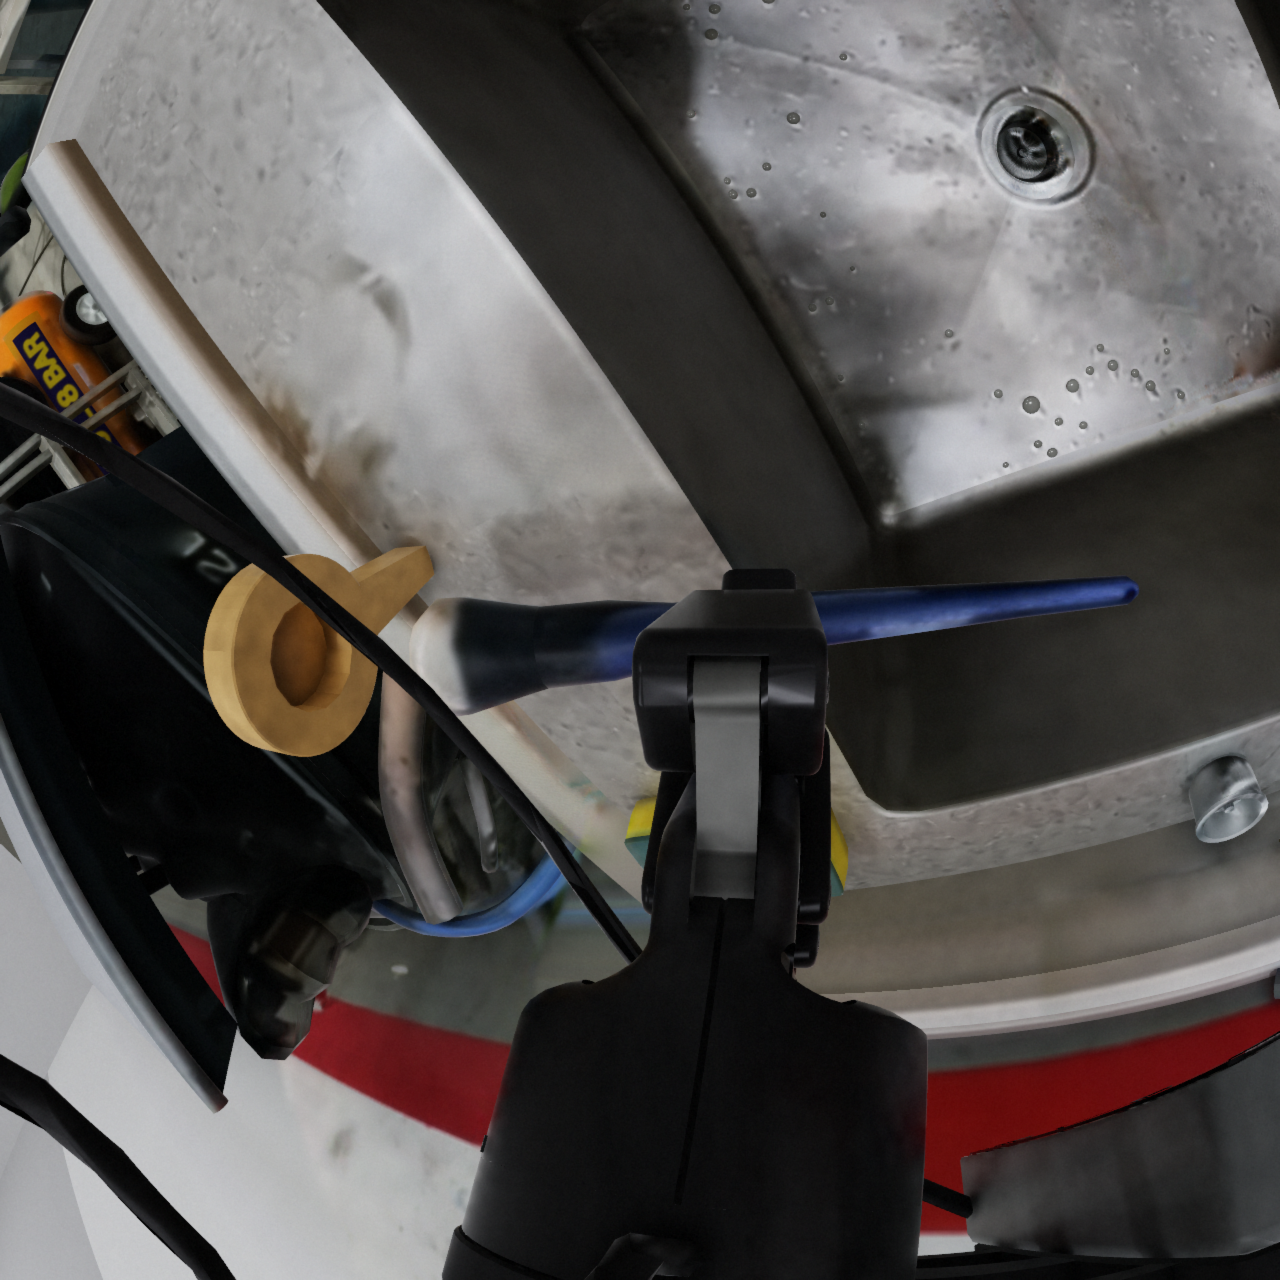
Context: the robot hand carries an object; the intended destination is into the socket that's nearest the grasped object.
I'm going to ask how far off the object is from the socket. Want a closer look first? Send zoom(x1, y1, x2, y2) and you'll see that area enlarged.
zoom(100, 330, 650, 880)
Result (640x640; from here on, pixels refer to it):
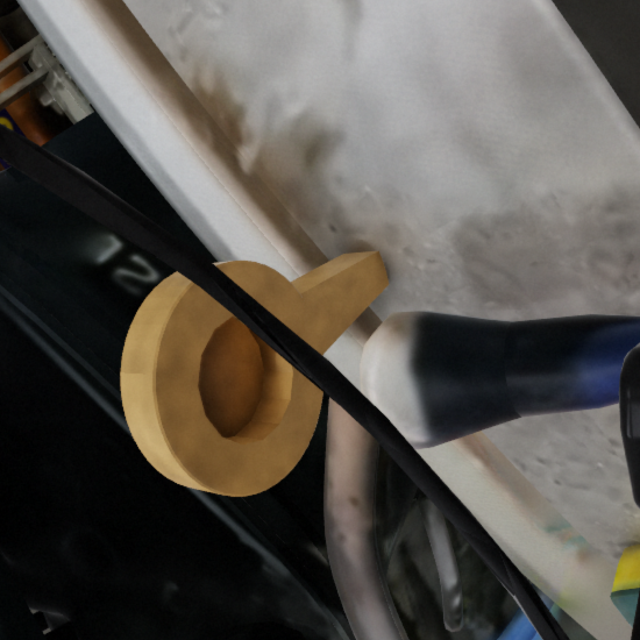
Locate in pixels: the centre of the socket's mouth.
[248, 379]
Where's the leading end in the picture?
[384, 382]
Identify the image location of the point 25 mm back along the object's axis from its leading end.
[463, 374]
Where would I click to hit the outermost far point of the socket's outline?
[293, 381]
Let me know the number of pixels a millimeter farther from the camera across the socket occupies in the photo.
2.3
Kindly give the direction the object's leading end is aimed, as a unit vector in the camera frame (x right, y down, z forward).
[-0.99, 0.10, 0.14]
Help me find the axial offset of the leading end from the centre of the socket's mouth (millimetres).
46
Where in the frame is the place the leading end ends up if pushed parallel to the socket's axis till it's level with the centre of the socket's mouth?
[274, 377]
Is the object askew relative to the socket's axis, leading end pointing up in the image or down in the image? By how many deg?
7 degrees down
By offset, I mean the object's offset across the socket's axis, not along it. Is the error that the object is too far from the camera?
Yes
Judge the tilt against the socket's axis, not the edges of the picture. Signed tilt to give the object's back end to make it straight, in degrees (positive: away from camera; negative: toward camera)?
-11°
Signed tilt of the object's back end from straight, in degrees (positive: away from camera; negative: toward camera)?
+11°
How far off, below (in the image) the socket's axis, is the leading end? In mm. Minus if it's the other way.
-1
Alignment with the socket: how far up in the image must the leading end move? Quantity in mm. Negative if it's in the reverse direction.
-1
